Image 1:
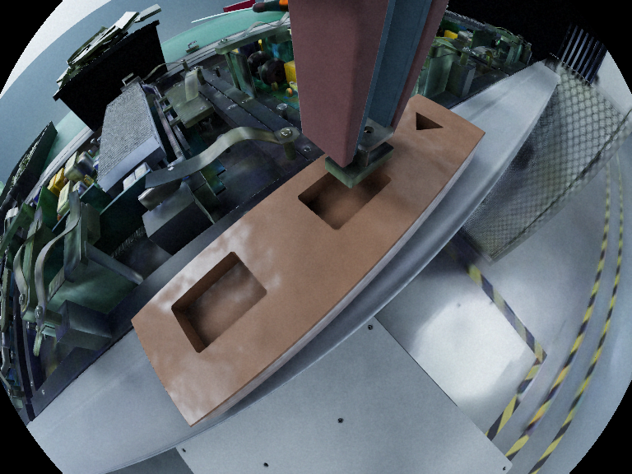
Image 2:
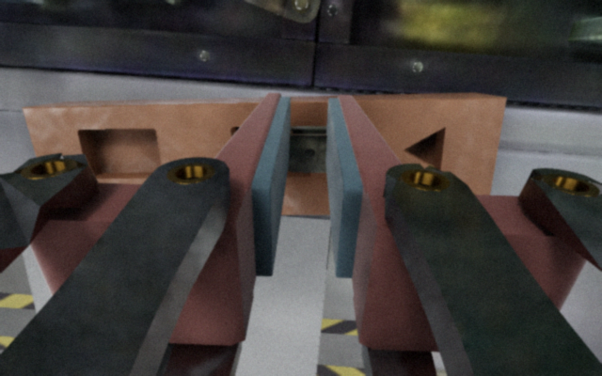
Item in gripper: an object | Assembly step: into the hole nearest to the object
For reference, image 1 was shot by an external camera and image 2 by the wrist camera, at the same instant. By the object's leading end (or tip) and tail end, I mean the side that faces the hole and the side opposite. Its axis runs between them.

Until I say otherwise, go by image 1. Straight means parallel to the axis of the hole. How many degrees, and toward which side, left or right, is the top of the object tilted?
2.5 degrees, right
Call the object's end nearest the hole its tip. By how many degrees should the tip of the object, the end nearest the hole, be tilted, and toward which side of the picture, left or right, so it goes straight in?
2.5° to the right
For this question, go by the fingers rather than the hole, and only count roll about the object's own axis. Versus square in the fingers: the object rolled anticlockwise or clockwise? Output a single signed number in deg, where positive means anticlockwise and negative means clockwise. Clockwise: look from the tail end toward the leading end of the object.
+1.4
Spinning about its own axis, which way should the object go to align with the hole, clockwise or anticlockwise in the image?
It should go anticlockwise.
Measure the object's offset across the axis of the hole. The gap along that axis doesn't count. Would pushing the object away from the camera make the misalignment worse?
Yes
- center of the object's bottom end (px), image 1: [359, 161]
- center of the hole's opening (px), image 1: [346, 187]
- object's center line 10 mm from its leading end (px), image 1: [362, 141]
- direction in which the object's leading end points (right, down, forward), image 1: [0.04, 0.43, 0.90]
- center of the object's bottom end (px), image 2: [301, 144]
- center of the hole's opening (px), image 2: [272, 152]
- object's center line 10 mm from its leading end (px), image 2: [301, 151]
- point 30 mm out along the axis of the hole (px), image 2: [259, 176]
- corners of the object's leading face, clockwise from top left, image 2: [268, 125], [335, 126], [333, 161], [269, 161]
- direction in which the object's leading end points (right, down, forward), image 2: [0.02, -0.37, 0.93]
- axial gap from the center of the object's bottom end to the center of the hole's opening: 2.4 mm
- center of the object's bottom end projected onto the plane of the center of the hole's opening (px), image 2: [302, 142]
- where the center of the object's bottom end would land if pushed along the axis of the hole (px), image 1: [359, 166]
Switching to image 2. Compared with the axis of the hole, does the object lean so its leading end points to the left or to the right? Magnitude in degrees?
0.9° left
